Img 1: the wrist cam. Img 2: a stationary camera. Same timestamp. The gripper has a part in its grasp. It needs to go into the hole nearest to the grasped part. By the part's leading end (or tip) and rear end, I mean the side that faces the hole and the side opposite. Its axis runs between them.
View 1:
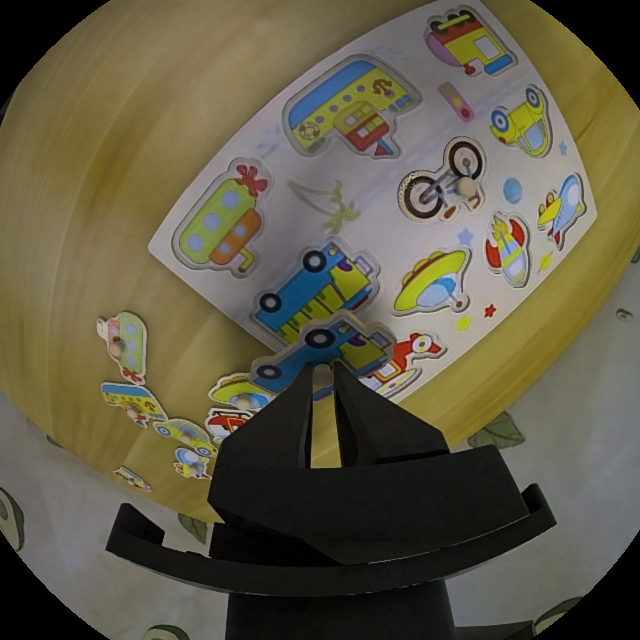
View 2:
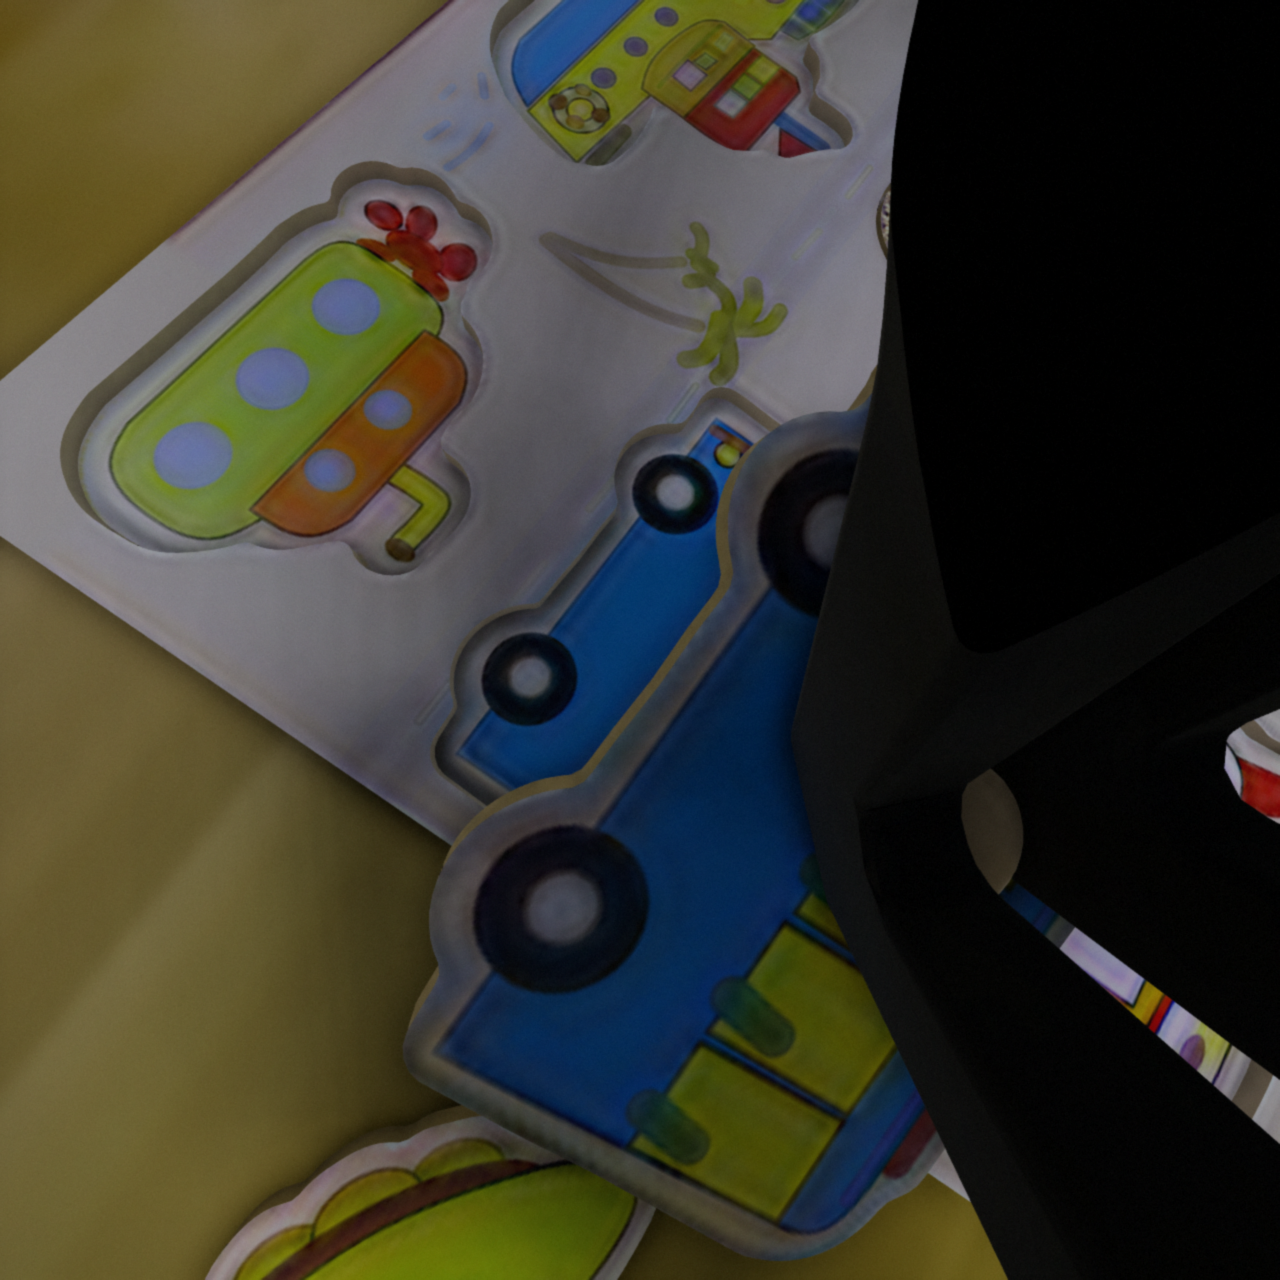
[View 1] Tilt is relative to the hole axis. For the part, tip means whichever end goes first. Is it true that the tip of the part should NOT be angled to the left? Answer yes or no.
no
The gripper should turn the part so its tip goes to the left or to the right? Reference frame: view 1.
So the tip goes to the left.
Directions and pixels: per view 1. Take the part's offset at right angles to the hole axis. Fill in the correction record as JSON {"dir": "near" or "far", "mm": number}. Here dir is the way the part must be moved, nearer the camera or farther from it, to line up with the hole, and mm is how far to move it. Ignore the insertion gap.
{"dir": "near", "mm": 22}
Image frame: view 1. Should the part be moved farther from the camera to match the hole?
No
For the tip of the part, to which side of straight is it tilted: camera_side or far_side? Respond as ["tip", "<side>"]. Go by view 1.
["tip", "camera_side"]
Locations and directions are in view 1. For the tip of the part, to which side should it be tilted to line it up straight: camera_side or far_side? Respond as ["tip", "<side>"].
["tip", "far_side"]
